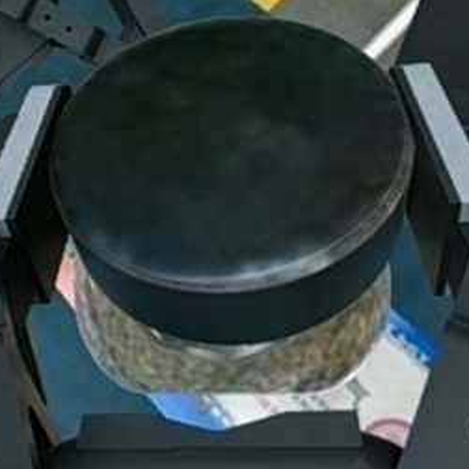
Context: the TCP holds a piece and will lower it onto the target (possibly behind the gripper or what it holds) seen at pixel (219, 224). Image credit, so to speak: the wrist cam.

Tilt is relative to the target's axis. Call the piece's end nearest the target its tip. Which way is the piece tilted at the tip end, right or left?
Right
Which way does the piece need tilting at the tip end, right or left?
Left
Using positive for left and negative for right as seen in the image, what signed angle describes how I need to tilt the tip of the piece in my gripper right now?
3°
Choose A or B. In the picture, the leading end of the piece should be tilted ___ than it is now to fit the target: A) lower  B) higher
B
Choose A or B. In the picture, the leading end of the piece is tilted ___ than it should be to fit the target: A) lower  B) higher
A
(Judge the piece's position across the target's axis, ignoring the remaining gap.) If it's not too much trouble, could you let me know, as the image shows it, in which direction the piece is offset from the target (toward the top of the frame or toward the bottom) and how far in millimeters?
Toward the top of the frame, 1.3 mm
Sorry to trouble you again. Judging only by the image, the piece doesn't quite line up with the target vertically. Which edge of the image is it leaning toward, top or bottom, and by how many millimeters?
Top, 1.3 mm
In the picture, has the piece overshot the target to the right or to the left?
It has overshot to the right.
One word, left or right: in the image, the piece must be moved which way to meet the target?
left
